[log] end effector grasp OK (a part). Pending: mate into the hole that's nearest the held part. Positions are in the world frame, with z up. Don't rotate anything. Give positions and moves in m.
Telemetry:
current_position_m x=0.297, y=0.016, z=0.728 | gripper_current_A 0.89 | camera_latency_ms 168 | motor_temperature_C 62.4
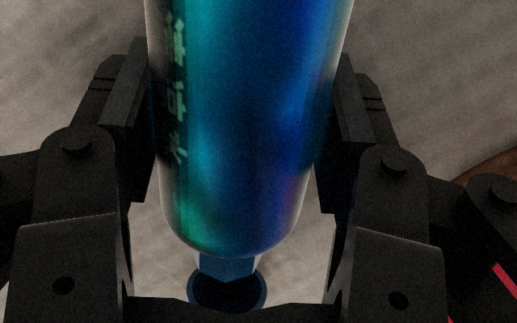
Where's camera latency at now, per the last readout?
168 ms
